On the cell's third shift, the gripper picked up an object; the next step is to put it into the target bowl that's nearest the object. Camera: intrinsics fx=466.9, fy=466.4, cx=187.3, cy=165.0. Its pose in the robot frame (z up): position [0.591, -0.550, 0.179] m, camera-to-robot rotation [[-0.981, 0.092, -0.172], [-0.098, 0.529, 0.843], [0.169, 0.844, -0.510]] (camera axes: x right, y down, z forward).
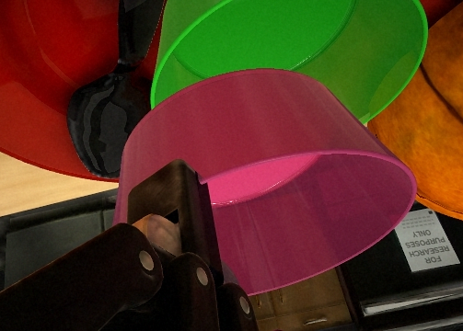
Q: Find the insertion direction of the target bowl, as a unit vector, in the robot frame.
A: [0.00, 0.00, -1.00]
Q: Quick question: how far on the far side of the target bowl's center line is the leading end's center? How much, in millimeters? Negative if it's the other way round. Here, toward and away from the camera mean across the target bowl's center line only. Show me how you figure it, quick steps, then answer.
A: Leading end at x=230, y=146, target bowl at x=286, y=88
Gap along the axis ≈ 16.1 mm
Pushed straight in, it lands at x=222, y=117
Its miss has a component of 7.9 px farther from the camera
Scale that way ≈ 1.31 px/mm
Offset = 7.9 / 1.31 = 6.0 mm
Final answer: 6.0
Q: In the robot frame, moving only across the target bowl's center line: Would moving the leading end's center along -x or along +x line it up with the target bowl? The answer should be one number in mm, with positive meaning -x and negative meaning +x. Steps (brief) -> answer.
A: Move right ≈ 30.6 mm, along [-0.92, -0.39, 0.00]
Move farther from the camera ≈ -6.0 mm, along [-0.39, 0.92, 0.00]
x: 30.6 × -0.92 + -6.0 × -0.39 = -25.8 mm
Final answer: 25.8
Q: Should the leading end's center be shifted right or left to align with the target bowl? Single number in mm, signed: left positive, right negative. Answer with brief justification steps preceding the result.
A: Leading end at x=230, y=146, target bowl at x=286, y=88
Gap along the axis ≈ 16.1 mm
Pushed straight in, it lands at x=222, y=117
Its miss has a component of 69.2 px left
Scale that way ≈ 2.26 px/mm
Offset = 69.2 / 2.26 = 30.6 mm
Final answer: -30.6
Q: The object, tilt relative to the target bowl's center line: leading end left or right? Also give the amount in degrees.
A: Left, 3°
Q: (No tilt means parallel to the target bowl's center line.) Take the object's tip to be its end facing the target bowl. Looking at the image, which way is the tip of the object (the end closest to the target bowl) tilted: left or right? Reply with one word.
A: left
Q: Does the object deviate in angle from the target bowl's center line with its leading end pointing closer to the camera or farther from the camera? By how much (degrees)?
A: Farther, 2°
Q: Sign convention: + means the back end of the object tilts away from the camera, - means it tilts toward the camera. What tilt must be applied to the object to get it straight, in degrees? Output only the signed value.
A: +2
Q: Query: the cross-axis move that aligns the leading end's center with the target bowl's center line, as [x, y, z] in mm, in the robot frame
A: [-25.8, -17.5, 0.0]
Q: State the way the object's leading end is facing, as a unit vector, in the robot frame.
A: [0.03, 0.06, -1.00]
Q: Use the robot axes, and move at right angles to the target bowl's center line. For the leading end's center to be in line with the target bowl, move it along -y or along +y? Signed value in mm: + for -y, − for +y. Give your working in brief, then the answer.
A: Move right ≈ 30.6 mm, along [-0.92, -0.39, 0.00]
Move farther from the camera ≈ -6.0 mm, along [-0.39, 0.92, 0.00]
y: 30.6 × -0.39 + -6.0 × 0.92 = -17.5 mm
Final answer: 17.5
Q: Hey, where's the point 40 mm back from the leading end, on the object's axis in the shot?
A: x=255, y=225
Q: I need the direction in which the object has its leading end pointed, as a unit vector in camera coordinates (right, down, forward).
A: [-0.20, -0.81, 0.55]
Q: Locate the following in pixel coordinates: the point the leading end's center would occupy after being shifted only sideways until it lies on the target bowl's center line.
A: x=296, y=117
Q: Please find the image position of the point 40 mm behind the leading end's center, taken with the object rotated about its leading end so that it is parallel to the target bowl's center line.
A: x=251, y=228
